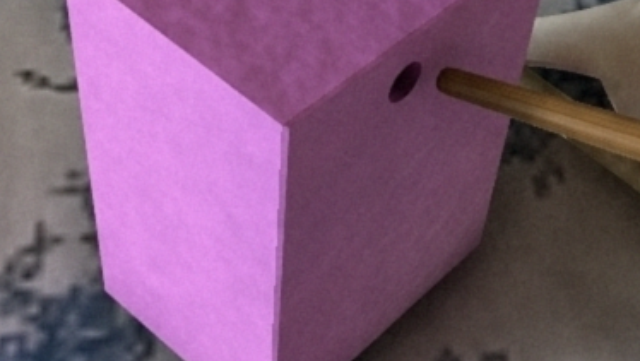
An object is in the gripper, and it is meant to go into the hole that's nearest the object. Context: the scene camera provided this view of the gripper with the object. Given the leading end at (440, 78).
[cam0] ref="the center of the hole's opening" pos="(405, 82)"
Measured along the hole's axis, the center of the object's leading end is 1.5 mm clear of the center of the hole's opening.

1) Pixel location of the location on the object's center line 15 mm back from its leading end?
(571, 118)

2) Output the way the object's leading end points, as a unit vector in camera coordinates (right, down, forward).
[-0.91, -0.29, 0.31]

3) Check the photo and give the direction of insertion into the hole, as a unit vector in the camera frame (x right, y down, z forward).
[-0.77, -0.55, 0.33]

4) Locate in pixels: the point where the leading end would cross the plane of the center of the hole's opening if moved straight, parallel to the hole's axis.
(430, 71)

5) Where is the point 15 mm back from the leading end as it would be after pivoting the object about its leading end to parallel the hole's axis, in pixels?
(551, 156)

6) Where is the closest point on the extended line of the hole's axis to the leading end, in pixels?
(415, 89)

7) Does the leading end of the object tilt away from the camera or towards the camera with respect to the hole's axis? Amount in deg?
Towards, 1 deg

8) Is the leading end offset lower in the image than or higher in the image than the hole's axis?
Higher

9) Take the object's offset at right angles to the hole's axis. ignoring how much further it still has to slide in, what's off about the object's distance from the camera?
it's too far
